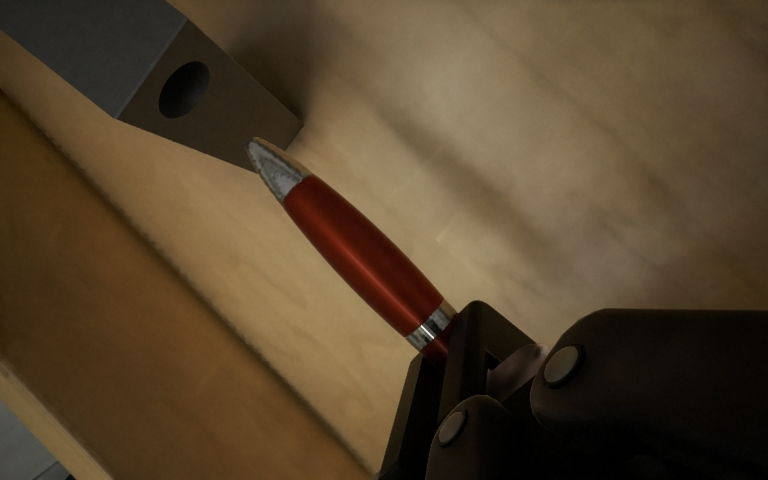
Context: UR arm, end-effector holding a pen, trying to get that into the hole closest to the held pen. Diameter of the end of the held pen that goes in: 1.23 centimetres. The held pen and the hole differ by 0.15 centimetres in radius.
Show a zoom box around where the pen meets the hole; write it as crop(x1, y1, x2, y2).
crop(30, 0, 430, 400)
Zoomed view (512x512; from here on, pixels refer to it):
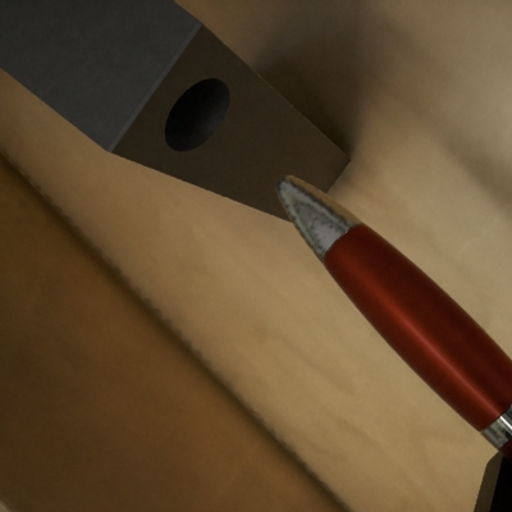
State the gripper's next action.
Swing the pen's tail end 8° toward the top of the picture, pivoting on its leading end. Move the pen 4.2 mm to the far side. Then slide it straight in.
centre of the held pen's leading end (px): (283, 182)
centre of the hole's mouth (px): (198, 116)
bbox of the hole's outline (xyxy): [164, 78, 229, 151]
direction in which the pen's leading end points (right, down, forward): [-0.70, -0.71, 0.08]
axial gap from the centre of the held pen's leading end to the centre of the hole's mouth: 21.5 mm
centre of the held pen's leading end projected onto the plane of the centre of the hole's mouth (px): (187, 108)
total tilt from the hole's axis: 8°
